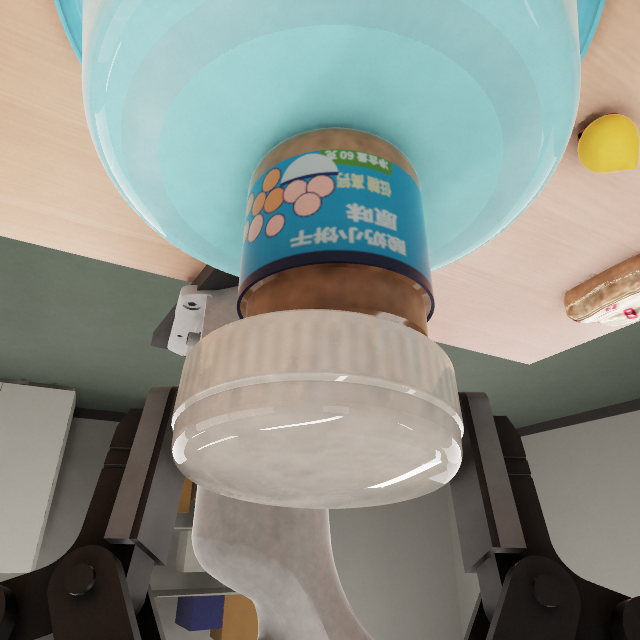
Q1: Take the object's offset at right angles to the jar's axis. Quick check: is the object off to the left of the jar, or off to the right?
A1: It's off to the left.

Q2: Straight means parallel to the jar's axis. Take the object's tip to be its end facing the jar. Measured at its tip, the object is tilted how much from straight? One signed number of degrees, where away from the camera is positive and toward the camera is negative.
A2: +9°

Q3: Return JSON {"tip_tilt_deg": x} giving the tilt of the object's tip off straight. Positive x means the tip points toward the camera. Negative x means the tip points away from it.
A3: {"tip_tilt_deg": -9}

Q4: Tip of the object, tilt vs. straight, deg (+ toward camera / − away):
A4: -9°

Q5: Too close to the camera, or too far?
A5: Too close.
